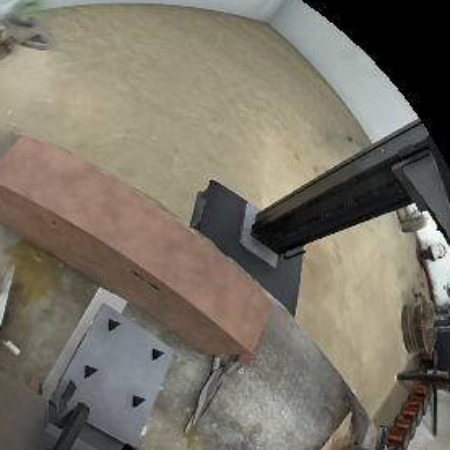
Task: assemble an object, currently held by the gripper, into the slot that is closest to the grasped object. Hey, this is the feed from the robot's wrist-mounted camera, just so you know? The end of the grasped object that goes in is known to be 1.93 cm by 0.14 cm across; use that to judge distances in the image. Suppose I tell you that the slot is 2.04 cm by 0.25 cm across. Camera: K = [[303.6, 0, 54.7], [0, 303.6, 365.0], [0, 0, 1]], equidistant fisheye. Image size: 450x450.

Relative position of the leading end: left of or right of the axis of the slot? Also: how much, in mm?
12 mm left

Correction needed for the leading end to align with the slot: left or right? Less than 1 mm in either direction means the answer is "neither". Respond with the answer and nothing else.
Right

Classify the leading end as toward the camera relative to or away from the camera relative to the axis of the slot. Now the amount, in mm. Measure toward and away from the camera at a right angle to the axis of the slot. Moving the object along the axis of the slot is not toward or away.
Hard to tell from this view: somewhere between 1 mm away and 11 mm away. A closer look or another angle would help.

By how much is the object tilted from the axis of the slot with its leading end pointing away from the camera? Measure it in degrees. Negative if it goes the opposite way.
-2

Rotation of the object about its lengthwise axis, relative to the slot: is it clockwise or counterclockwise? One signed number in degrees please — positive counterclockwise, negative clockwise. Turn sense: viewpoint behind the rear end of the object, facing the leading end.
17

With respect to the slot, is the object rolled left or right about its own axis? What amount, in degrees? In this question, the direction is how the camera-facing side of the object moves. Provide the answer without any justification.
17 degrees left
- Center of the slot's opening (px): (145, 280)
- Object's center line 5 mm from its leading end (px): (109, 301)
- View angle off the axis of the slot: 67 degrees
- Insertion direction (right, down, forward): [0.52, -0.85, 0.01]
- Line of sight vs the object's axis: 74 degrees
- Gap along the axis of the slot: 17 mm
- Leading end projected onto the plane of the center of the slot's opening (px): (127, 271)
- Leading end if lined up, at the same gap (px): (132, 303)
